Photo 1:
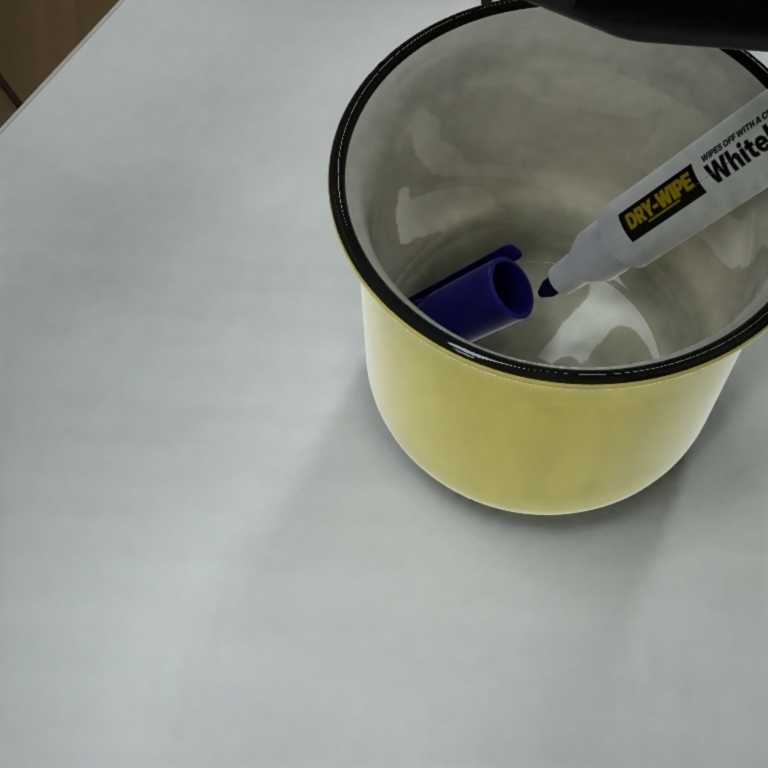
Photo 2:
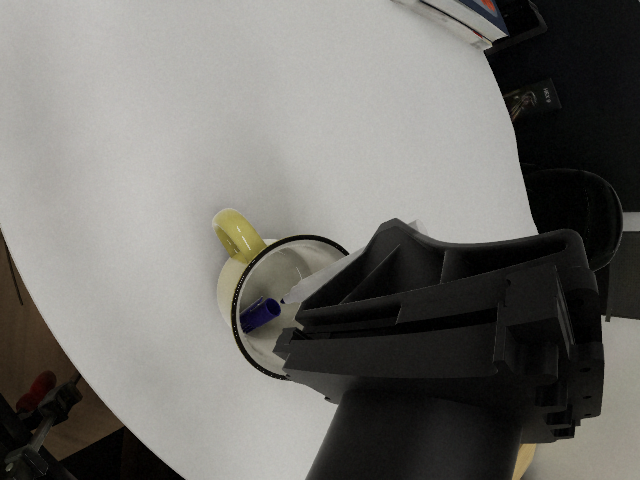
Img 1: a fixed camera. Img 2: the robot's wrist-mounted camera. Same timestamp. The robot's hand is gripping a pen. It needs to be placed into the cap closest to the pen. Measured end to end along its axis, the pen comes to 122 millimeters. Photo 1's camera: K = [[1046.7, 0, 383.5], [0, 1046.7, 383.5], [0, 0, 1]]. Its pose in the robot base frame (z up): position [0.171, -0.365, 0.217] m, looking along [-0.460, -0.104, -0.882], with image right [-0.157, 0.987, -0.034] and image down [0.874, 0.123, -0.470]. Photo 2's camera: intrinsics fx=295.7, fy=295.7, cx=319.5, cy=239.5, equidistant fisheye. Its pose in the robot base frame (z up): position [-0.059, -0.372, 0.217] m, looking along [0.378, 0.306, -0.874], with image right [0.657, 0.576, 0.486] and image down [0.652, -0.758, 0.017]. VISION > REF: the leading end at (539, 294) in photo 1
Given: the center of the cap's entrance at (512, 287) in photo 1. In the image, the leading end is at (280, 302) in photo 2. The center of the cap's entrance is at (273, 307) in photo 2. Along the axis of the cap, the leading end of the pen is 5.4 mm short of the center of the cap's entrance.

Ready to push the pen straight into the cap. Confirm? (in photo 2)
No. Tilt the pen's tail end 5° toward the top of the picture and 9° further from the camera, pivoting on its leading end. Shift the pen 0.004 m nearer to the camera. Then push it straight in.
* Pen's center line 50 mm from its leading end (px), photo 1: (702, 182)
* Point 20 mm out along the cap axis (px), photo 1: (579, 254)
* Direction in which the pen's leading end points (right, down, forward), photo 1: [-0.52, 0.37, 0.77]
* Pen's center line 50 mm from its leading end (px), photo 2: (327, 279)
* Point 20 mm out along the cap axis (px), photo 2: (290, 295)
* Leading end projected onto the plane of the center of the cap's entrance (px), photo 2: (276, 305)
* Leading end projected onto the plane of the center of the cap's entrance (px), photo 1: (522, 302)
